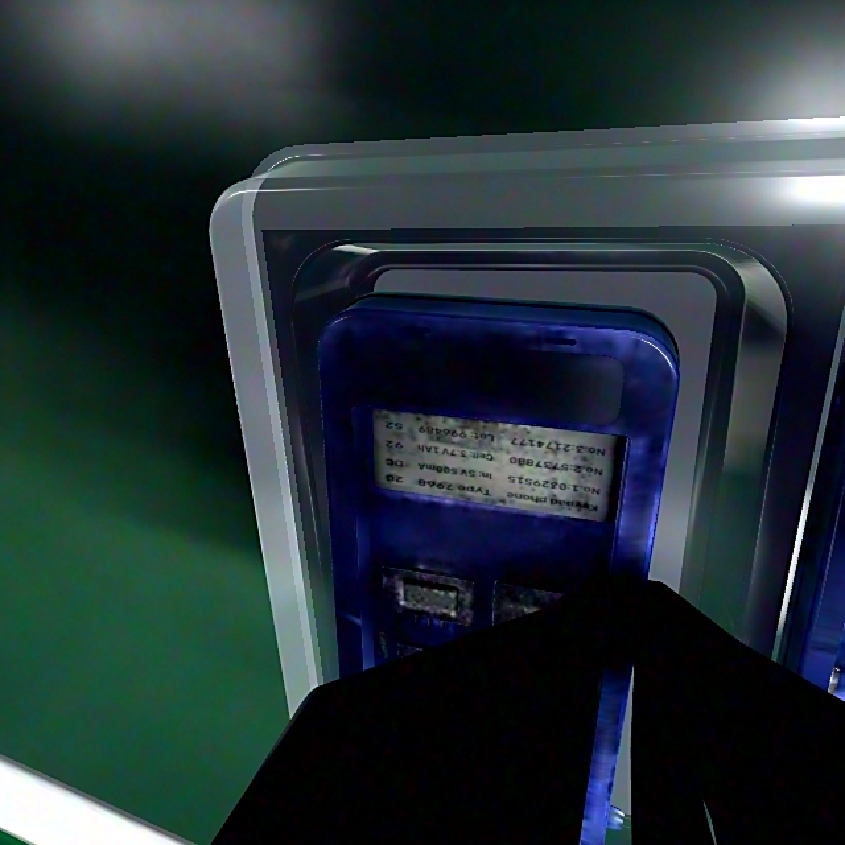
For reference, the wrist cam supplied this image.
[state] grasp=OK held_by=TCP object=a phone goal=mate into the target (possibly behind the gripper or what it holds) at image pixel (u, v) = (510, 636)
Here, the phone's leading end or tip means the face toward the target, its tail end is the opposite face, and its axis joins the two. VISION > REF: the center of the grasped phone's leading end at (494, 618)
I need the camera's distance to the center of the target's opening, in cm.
14.4 cm
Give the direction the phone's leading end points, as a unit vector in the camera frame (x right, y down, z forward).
[0.28, -0.38, 0.88]
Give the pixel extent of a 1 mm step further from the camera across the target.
3.7
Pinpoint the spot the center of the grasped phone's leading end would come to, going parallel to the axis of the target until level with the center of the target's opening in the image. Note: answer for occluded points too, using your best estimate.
(498, 608)
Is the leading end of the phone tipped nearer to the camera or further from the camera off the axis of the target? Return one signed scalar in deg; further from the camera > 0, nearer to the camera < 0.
1
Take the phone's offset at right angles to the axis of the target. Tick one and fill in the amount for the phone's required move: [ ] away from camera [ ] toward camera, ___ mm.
Away from camera, 6 mm
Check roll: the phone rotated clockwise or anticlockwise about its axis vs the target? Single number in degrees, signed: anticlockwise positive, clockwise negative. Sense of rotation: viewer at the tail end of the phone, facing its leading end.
-3
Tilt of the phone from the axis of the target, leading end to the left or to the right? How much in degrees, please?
1° left
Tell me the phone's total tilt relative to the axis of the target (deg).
1
